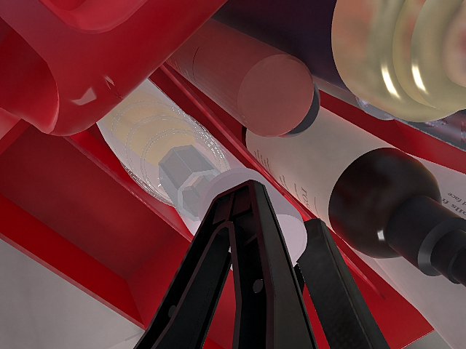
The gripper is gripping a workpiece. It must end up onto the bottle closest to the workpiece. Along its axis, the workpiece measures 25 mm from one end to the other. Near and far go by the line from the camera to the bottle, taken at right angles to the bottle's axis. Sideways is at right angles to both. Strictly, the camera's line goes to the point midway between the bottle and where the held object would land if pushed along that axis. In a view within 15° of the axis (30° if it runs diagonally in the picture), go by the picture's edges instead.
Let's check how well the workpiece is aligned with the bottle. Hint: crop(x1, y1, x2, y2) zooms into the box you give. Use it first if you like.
crop(150, 120, 280, 250)
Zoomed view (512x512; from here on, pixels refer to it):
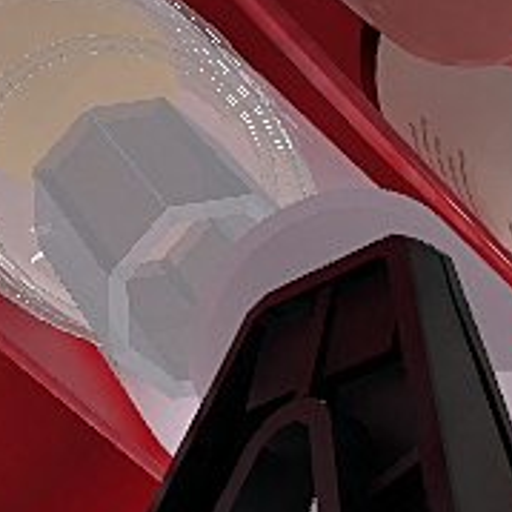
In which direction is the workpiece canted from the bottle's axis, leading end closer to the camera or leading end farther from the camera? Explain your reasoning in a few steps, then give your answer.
Leading end at (331, 325)
10 mm back along its center line: (390, 398)
If it were straight, that would be at (390, 392)
The difference has a component of 4.8 px farther from the camera
At about 12.14 px/mm, that's 4.8 / 12.14 = 0.4 mm
Its back end leans asin(0.4 / 10) = 2° that way, so its leading end points closer to the camera
Answer: closer
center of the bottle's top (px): (212, 298)
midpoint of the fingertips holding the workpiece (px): (478, 372)
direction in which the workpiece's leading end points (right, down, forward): [-0.38, -0.44, 0.81]
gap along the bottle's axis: 9.7 mm
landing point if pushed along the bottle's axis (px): (280, 266)
